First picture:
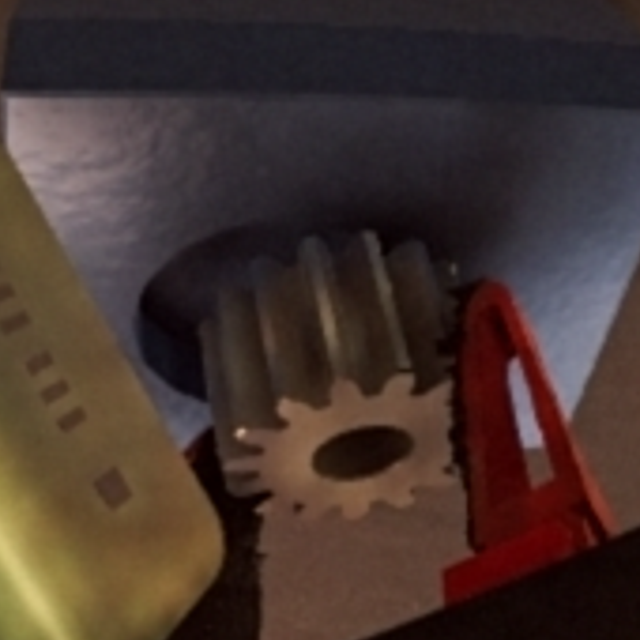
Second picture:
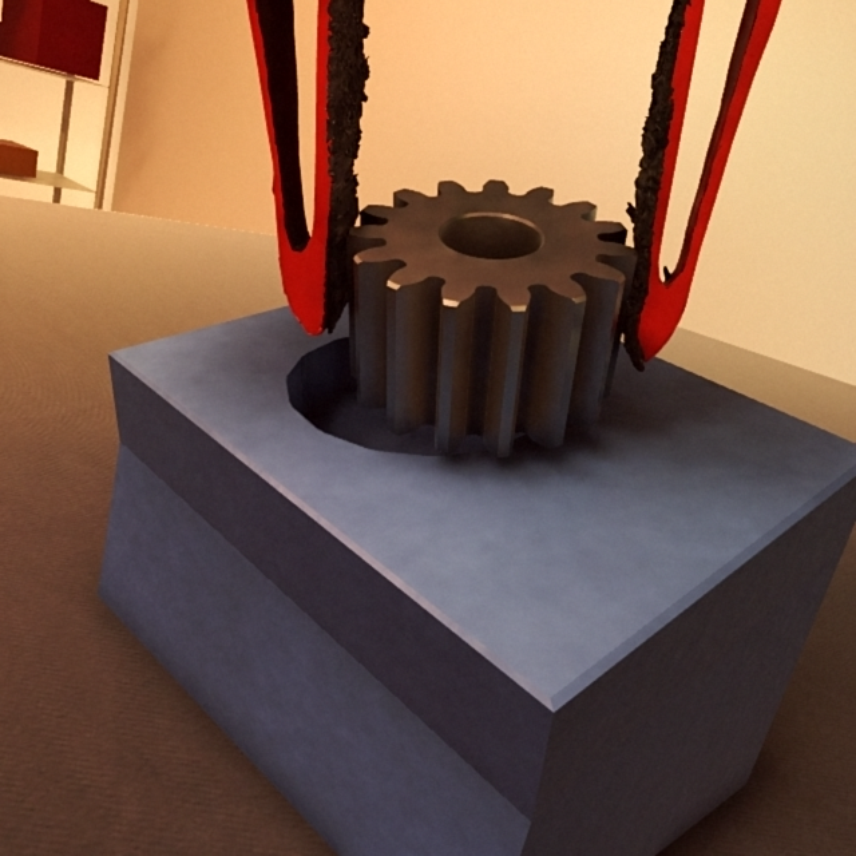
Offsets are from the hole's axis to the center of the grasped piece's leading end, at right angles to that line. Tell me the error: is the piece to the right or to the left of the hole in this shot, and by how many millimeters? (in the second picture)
To the right, 10 millimeters
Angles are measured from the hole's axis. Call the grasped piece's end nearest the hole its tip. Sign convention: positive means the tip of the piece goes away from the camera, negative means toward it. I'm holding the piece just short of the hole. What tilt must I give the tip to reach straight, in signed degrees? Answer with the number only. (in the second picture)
-7
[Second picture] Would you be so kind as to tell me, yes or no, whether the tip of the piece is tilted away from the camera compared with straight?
Yes
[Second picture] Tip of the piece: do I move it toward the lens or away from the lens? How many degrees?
Toward the lens, 7°
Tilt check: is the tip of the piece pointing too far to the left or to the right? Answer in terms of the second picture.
right
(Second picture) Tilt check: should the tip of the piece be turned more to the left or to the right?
left
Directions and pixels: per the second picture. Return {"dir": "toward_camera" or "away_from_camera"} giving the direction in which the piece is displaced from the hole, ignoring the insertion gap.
{"dir": "toward_camera"}
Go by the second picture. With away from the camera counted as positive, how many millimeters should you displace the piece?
2 mm
